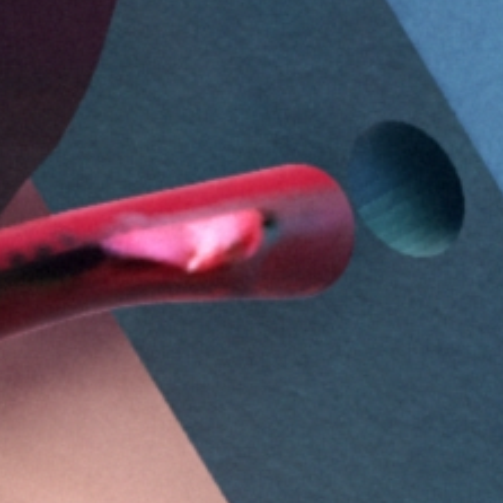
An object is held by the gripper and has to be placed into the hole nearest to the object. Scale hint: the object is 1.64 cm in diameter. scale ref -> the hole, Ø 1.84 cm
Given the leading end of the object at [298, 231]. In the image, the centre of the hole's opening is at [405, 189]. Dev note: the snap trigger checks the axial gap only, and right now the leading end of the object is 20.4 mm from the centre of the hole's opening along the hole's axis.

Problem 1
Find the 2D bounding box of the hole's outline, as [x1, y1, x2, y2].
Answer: [348, 120, 464, 256]

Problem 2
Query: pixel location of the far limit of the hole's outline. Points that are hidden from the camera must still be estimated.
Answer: [360, 215]

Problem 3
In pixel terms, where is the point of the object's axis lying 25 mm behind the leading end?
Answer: [193, 245]

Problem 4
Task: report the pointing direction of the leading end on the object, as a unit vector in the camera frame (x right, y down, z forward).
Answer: [0.46, -0.12, 0.88]

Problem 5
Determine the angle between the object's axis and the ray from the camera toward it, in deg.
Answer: 29

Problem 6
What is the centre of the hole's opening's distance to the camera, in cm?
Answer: 41.7 cm

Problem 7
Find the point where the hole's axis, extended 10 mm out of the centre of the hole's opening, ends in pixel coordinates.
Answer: [356, 217]

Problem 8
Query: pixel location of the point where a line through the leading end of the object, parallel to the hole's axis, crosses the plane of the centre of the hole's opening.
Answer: [399, 173]

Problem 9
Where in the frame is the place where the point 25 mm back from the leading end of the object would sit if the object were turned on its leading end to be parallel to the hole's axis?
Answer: [163, 309]

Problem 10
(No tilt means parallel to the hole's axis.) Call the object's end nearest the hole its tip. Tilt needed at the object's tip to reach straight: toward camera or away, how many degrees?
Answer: Toward, 19°

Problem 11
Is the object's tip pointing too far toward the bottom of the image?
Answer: Yes

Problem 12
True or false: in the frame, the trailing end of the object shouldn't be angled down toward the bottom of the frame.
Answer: False

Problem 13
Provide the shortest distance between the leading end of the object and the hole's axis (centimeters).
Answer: 0.2
